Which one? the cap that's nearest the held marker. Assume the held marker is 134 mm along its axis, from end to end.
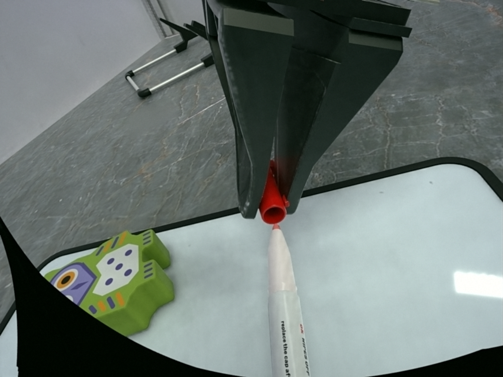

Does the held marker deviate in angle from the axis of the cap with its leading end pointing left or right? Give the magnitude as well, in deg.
Right, 9 degrees

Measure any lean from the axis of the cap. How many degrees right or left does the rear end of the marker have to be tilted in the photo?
9° right.

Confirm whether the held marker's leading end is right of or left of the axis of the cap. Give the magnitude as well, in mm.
Left, 0.5 mm

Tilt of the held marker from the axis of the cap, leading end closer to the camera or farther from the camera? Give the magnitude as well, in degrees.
Closer, 1 degree

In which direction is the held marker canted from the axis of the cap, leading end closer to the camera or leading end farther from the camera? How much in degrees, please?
Closer, 1 degree

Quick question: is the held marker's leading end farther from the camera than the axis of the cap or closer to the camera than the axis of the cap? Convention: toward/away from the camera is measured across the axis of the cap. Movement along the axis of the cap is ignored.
Closer

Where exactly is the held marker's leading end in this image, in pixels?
(275, 224)

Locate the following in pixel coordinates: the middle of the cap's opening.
(274, 215)

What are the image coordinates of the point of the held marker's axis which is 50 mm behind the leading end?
(289, 354)

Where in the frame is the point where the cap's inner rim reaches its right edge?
(284, 211)

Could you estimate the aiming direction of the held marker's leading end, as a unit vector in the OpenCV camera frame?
[-0.02, -0.64, 0.77]

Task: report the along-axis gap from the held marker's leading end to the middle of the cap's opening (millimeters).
7.4 mm

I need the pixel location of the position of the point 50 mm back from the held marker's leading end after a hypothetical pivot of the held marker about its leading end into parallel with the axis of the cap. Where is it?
(316, 347)

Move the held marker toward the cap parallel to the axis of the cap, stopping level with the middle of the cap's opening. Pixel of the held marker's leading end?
(271, 212)
